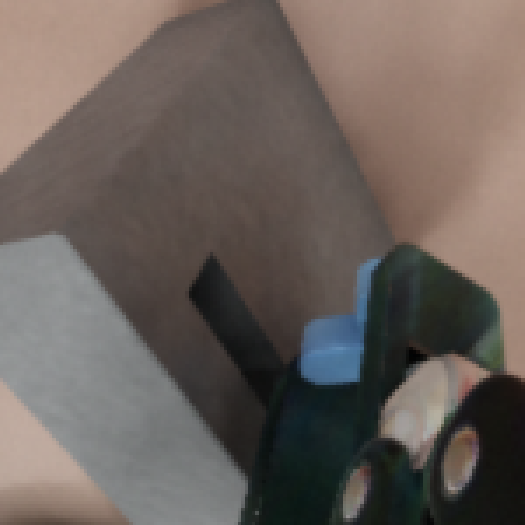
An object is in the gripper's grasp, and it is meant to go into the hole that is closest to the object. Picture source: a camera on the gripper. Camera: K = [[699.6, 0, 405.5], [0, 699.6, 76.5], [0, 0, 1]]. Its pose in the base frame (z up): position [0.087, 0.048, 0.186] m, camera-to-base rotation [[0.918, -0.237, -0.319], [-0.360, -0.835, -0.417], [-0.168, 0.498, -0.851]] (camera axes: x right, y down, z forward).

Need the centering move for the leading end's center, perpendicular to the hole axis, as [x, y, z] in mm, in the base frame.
[0.0, 6.8, 0.1]
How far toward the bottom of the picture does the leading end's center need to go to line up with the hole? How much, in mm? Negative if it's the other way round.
-4.7
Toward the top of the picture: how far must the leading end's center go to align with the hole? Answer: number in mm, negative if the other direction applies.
4.7
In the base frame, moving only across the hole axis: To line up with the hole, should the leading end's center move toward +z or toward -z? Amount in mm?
+z, 0.1 mm
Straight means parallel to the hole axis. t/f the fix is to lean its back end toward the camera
true
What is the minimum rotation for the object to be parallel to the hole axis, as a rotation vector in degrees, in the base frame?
[0, -12, 11]
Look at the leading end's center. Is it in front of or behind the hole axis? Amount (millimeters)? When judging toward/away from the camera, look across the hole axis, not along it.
behind, 5.0 mm
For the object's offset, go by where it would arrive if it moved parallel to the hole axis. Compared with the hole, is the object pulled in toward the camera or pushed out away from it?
Pushed out
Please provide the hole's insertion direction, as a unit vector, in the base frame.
[-1.00, 0.00, 0.00]
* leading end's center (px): [302, 353]
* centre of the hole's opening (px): [240, 333]
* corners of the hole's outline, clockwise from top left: [211, 250], [286, 366], [269, 413], [187, 294]
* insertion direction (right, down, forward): [-0.92, 0.24, 0.32]
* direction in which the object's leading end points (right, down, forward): [-0.98, 0.17, 0.06]
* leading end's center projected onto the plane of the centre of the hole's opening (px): [258, 359]
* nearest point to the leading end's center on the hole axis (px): [285, 326]
